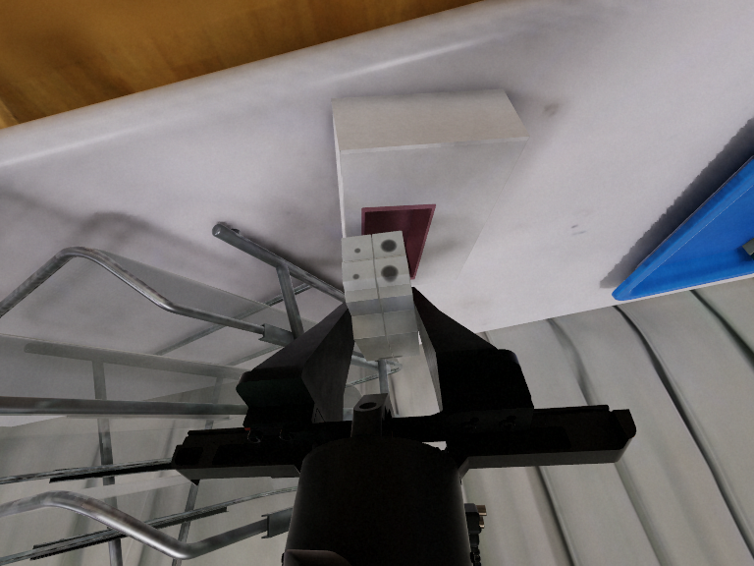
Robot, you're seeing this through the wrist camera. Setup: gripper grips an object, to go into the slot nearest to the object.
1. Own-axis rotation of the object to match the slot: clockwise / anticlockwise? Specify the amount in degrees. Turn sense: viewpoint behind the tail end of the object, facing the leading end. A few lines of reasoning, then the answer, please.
Across its leading end, its midline runs from [353, 271] to [405, 263]
Matched to the slot, that would run from [353, 269] to [405, 266]
So it's rolled about 10° anticlockwise
Answer: Clockwise, 10°
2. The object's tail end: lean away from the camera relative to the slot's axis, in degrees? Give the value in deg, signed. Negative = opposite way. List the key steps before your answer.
If it were straight, the object would be seen about 59° from end-on
It's seen about 56° from end-on
Its tail end leans 59 - 56 = 3° nearer to the camera, so its leading end points further from the camera
Answer: -3
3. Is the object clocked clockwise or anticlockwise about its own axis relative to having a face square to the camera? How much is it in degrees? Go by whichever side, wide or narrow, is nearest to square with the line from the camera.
Anticlockwise, 4°
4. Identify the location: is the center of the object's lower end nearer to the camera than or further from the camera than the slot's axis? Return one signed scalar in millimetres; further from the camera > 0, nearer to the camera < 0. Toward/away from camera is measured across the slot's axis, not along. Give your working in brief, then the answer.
Leading end at [379, 267], slot at [393, 250]
Gap along the axis ≈ 12.9 mm
Pushed straight in, it lands at [376, 250]
Its miss has a component of 3.1 px nearer to the camera
Scale that way ≈ 0.86 px/mm
Offset = 3.1 / 0.86 = 3.6 mm
Answer: -3.6
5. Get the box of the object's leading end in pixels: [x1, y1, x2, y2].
[340, 226, 409, 298]
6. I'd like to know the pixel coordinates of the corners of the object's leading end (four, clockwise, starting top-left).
[340, 236], [401, 226], [409, 291], [363, 298]
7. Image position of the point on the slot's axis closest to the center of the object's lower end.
[396, 267]
